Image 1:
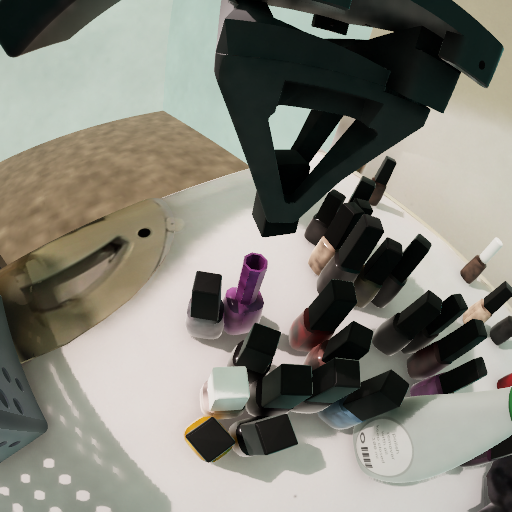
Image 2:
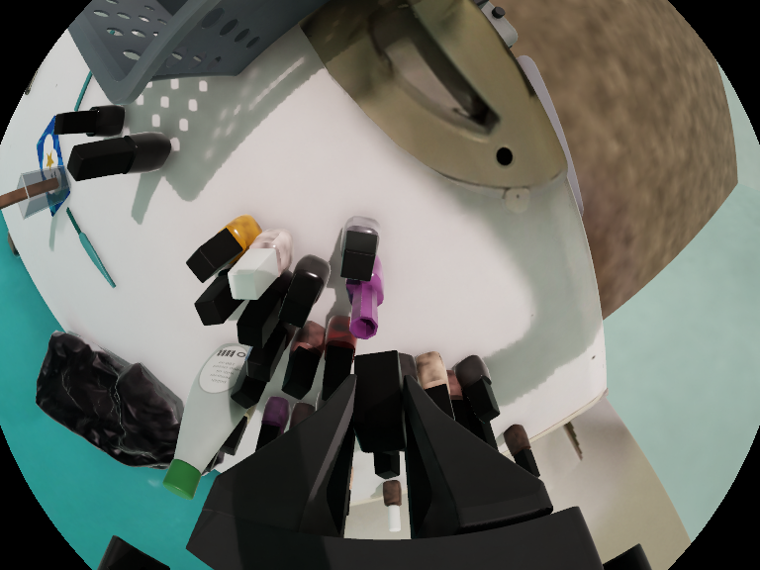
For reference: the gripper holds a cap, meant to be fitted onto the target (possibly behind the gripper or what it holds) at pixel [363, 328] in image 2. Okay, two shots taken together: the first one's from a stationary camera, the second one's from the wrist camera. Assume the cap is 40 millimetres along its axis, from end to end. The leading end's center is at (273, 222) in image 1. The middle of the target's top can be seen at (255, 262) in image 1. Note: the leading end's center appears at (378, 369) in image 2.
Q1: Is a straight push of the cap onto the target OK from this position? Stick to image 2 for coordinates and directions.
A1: Not yet. Swing the cap's rear end 5° away from the camera, pivoting on its leading end. Shift the cap 0.74 cm left and 0.60 cm toward the camera. Then push it straight on.
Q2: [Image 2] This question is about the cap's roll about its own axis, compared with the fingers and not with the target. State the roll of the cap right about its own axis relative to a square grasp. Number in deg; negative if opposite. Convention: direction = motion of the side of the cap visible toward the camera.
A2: -10
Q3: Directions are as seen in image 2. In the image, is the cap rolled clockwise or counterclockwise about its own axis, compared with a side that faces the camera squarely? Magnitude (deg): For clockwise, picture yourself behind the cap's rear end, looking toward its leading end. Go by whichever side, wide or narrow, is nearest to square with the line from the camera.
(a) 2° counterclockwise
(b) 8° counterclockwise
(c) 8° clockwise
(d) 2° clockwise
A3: b
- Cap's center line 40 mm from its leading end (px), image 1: (287, 156)
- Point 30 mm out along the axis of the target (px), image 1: (267, 224)
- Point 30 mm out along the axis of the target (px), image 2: (362, 368)
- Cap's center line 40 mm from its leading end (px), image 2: (381, 440)
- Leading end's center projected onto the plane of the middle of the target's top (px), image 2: (377, 337)
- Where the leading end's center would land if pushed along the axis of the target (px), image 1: (263, 252)
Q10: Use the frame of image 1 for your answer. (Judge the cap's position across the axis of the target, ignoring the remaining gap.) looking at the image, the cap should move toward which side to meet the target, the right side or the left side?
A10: the left side
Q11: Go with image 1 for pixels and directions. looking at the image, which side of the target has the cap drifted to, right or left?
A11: right
